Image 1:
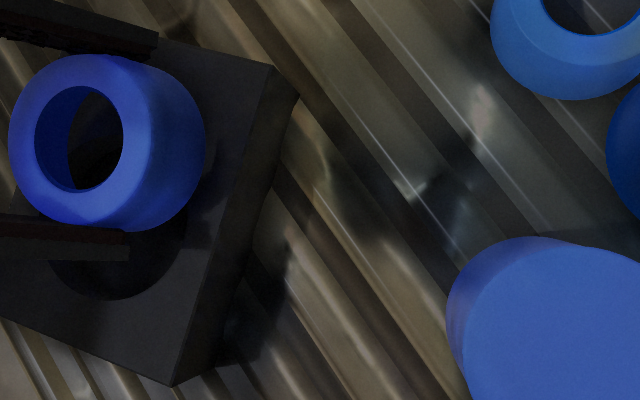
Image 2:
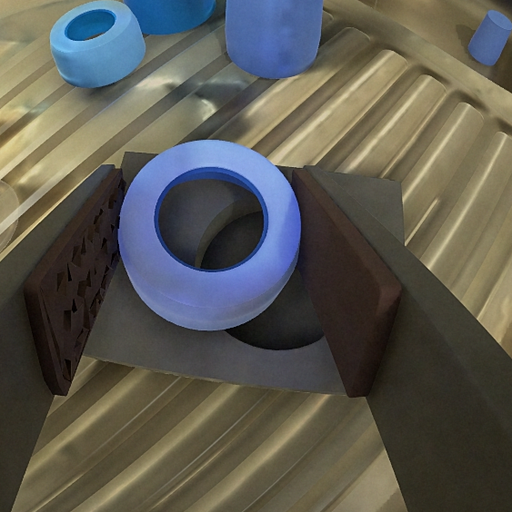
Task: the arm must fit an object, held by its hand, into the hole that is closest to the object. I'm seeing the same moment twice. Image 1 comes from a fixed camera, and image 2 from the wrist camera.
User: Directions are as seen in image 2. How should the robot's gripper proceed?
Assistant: Tilt the object's back end 6 degrees to the left, pivoting on its leading end. Move the object 19 mm to the right and 3 mm nearer to the camera. Then slide it straight in.
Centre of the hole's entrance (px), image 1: (110, 216)
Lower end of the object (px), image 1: (131, 148)
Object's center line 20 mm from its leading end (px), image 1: (79, 139)
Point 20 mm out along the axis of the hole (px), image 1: (61, 210)
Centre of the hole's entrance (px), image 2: (279, 265)
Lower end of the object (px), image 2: (208, 246)
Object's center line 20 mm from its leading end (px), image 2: (211, 217)
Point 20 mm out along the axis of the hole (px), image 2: (288, 238)
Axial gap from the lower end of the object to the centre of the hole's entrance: 3 mm
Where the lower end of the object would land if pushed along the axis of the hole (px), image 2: (209, 250)
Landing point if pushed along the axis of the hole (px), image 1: (138, 150)

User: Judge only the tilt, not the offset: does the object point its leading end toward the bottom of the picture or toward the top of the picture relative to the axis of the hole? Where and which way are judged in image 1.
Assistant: Up
